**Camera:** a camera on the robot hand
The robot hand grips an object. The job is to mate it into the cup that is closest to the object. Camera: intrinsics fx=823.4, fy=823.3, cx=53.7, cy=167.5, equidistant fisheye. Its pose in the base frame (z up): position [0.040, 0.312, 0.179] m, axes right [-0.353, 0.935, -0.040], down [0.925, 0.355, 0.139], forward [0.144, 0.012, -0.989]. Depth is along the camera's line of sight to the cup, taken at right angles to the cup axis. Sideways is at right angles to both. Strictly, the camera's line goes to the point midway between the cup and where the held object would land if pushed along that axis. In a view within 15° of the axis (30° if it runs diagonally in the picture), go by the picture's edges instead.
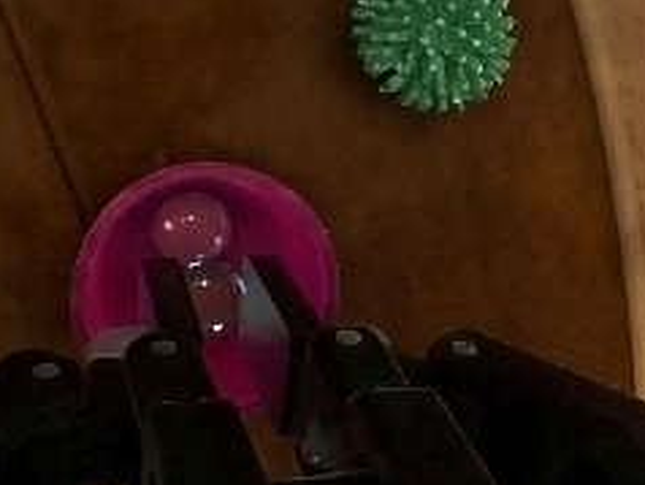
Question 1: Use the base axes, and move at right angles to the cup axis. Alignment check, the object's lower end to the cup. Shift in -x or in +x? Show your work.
Move right ≈ -0.2 mm, along [-0.74, 0.68, 0.00]
Move away from the camera ≈ 3.1 mm, along [0.68, 0.74, 0.00]
x: -0.2 × -0.74 + 3.1 × 0.68 = 2.3 mm
So: +x
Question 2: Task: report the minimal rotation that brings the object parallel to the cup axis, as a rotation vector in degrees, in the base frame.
[7, -10, 0]
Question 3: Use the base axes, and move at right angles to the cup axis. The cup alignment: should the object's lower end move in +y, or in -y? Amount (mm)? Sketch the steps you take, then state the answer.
Move right ≈ -0.2 mm, along [-0.74, 0.68, 0.00]
Move away from the camera ≈ 3.1 mm, along [0.68, 0.74, 0.00]
y: -0.2 × 0.68 + 3.1 × 0.74 = 2.2 mm
So: +y, 2.2 mm
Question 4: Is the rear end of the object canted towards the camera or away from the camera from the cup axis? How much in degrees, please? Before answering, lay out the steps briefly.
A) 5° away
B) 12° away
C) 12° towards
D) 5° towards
If it were straight, the object would be seen about 19° from end-on
It's seen about 31° from end-on
Its rear end leans 31 - 19 = 12° away from the camera, so its leading end points towards the camera
So: B
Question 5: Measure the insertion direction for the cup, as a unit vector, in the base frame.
[0.00, 0.00, -1.00]
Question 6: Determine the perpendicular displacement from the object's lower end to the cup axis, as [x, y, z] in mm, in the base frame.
[2.2, 2.2, 0.0]
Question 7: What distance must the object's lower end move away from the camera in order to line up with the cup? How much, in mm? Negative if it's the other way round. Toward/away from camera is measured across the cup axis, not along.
3.1
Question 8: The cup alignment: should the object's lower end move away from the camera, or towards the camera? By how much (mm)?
away, 3.1 mm
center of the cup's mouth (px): (208, 301)
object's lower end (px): (205, 292)
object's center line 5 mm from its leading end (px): (209, 303)
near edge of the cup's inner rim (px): (154, 190)
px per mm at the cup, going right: 4.7
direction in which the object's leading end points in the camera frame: [-0.01, -0.34, 0.94]
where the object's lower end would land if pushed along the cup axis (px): (203, 289)
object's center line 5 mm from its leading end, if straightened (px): (208, 299)
